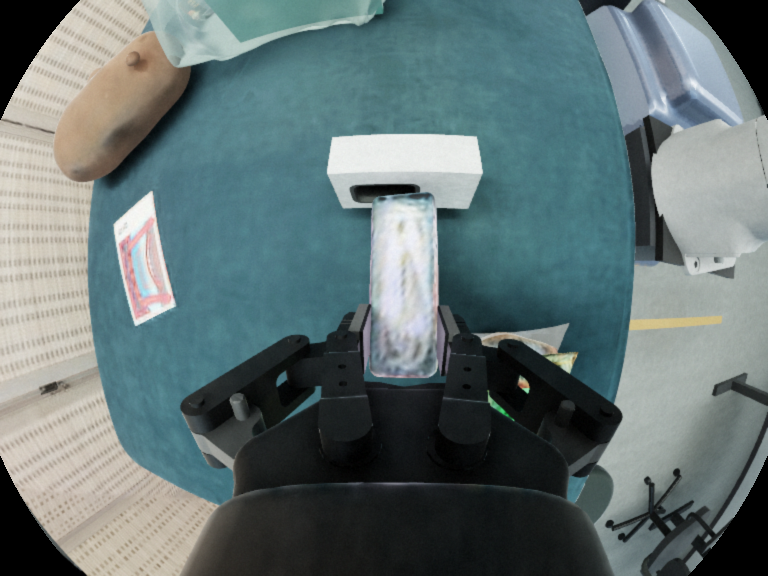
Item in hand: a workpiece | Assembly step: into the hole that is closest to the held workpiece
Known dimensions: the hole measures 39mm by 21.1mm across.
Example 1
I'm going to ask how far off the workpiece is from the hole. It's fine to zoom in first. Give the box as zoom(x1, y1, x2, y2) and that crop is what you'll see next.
zoom(250, 40, 590, 380)
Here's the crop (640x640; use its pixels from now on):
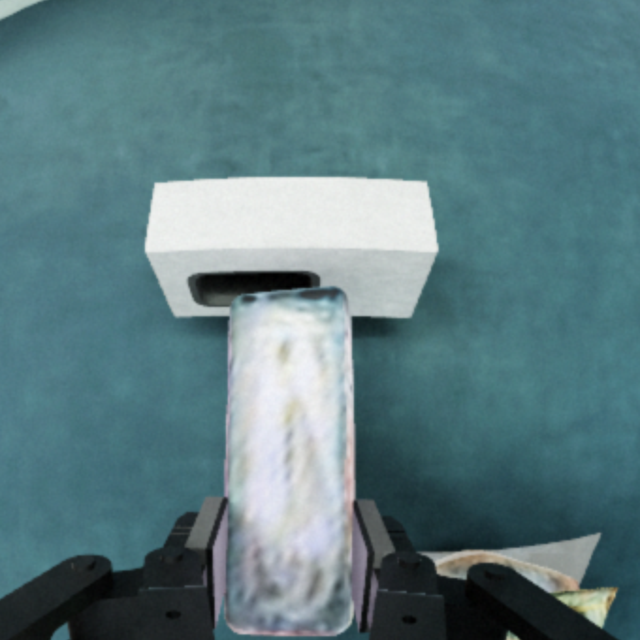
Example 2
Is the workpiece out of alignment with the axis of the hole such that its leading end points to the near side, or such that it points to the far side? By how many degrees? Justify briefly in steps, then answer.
If it were straight, the workpiece would be seen about 61° from end-on
It's seen about 60° from end-on
Its back end leans 61 - 60 = 1° to the near side, so its leading end points to the far side
=> far side, 1°
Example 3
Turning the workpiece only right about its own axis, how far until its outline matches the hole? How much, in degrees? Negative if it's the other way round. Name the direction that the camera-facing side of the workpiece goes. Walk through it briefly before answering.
Across its leading end, its midline runs from (239, 305) to (343, 294)
Matched to the hole, that would run from (237, 300) to (343, 299)
So it's rolled about 11° left
=> 11
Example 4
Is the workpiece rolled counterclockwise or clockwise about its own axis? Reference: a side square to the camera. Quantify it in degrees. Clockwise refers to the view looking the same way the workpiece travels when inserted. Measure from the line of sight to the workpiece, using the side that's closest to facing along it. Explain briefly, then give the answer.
Across its leading end, its midline runs from (239, 305) to (343, 294)
Square to the camera, that would run from (237, 300) to (343, 299)
So it's rolled about 11° counterclockwise
=> counterclockwise, 11°
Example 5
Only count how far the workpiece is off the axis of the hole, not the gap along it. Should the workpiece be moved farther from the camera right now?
Yes
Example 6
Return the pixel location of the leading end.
(290, 299)
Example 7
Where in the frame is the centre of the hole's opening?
(254, 289)
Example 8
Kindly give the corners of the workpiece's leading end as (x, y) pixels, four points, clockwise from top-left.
(231, 292), (340, 280), (346, 306), (246, 316)
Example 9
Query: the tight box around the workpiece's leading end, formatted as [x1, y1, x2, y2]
[231, 280, 346, 316]
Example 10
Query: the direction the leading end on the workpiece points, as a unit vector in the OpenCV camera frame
[0.02, -0.98, 0.22]
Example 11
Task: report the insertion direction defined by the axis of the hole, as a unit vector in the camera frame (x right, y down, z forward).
[0.03, -0.98, 0.20]
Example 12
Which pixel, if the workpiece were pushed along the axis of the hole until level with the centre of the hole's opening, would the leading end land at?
(290, 282)
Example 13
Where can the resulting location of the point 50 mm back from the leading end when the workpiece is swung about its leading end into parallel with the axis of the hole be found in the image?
(289, 448)
